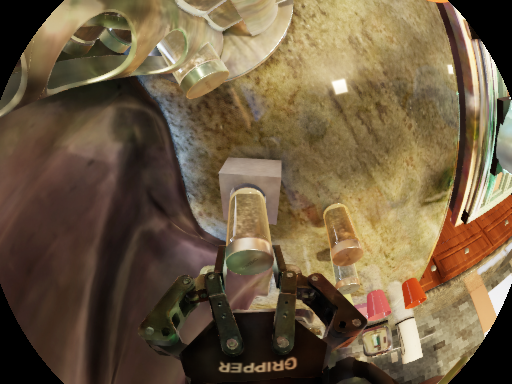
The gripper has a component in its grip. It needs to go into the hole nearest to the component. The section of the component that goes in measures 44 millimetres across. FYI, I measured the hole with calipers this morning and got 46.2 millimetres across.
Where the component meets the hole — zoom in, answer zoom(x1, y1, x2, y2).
zoom(170, 140, 320, 290)
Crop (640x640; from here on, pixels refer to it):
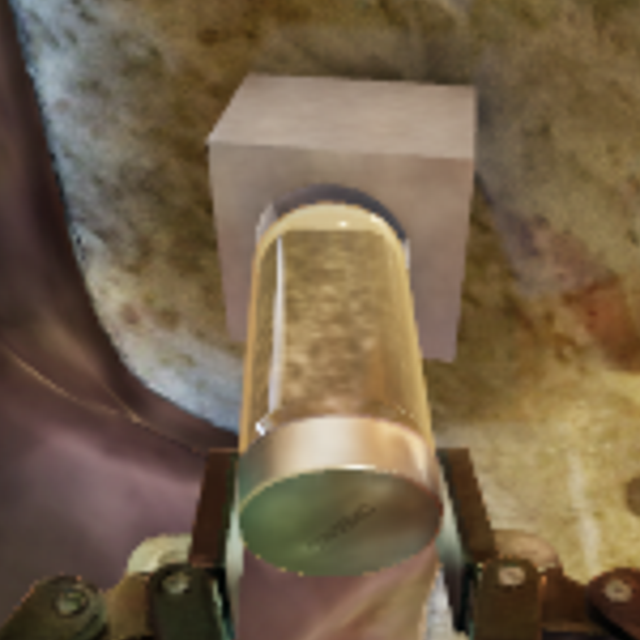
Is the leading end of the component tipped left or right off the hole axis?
Left
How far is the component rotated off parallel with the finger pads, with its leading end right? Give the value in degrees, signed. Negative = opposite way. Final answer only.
0.1
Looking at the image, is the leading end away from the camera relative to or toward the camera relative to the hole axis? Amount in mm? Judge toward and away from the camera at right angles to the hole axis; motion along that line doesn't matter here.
0.2 mm away
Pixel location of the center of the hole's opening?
x=331, y=250
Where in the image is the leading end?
x=329, y=261
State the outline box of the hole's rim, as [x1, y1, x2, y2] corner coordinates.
[256, 184, 409, 309]
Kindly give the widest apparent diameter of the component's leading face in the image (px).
146
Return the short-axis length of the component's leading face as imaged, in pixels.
115
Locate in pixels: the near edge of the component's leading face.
x=344, y=201
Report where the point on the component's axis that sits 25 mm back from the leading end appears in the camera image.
x=331, y=318
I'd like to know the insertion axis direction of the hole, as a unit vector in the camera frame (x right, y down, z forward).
[0.12, -0.56, 0.82]
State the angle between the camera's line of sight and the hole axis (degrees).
37.5
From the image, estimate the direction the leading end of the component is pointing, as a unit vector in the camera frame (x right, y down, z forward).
[-0.06, -0.57, 0.82]
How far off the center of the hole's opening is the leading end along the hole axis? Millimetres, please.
4.8 mm
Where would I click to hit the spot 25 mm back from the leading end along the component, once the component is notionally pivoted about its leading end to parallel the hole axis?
x=314, y=316
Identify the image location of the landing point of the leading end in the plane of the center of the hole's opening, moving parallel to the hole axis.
x=331, y=251
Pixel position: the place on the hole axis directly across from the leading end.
x=329, y=260
